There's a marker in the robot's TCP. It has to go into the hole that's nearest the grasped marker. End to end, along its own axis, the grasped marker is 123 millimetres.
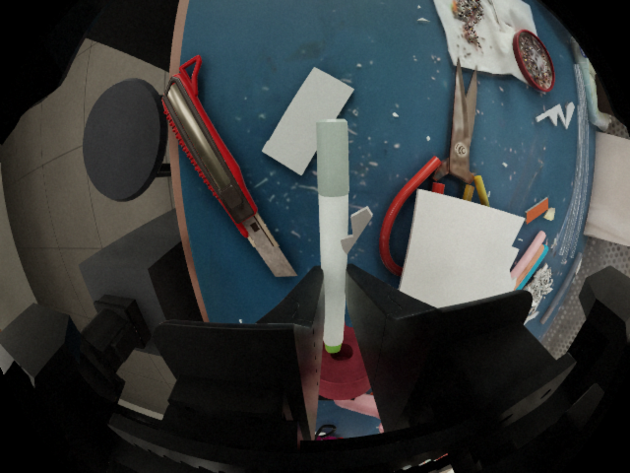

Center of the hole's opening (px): x=341, y=351
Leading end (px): x=332, y=347
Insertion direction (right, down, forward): [0.06, 0.93, 0.35]
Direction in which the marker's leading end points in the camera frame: [0.04, 0.88, 0.47]
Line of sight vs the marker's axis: 35°
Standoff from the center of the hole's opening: 0.0042 m
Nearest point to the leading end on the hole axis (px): x=341, y=347
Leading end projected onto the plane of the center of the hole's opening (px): x=332, y=352
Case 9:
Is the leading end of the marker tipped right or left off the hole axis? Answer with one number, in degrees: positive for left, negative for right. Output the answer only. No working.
1
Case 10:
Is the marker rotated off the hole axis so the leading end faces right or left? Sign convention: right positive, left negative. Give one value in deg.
-1
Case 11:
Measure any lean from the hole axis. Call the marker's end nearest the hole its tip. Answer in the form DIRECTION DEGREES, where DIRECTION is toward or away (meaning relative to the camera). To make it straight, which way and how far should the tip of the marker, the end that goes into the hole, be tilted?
toward 8
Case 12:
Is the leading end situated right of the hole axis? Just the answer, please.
No
